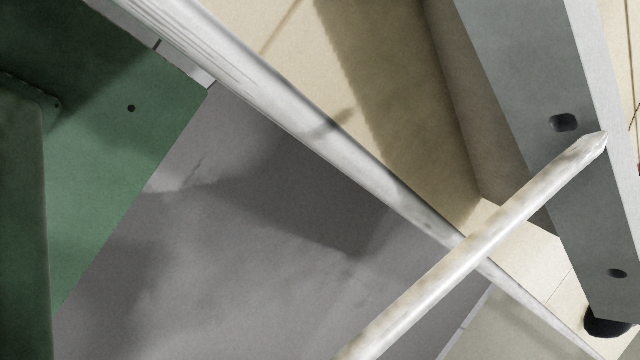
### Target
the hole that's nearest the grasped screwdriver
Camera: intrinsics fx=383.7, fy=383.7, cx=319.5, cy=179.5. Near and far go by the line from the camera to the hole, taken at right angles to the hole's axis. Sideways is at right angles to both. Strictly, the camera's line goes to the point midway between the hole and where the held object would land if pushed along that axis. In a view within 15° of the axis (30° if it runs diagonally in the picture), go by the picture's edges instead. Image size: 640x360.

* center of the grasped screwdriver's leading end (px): (605, 132)
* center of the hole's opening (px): (563, 123)
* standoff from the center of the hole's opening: 4.6 mm
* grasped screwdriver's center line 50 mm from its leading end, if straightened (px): (580, 328)
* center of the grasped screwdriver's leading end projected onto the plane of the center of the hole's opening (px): (607, 119)
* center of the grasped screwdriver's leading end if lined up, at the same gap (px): (560, 135)
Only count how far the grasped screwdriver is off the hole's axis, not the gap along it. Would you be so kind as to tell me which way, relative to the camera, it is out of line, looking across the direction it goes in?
Toward the camera
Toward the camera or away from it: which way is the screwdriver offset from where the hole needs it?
Toward
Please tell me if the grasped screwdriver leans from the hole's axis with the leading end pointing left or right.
right
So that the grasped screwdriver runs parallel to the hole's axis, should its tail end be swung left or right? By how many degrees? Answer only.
right, 27°
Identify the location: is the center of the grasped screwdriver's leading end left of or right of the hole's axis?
right
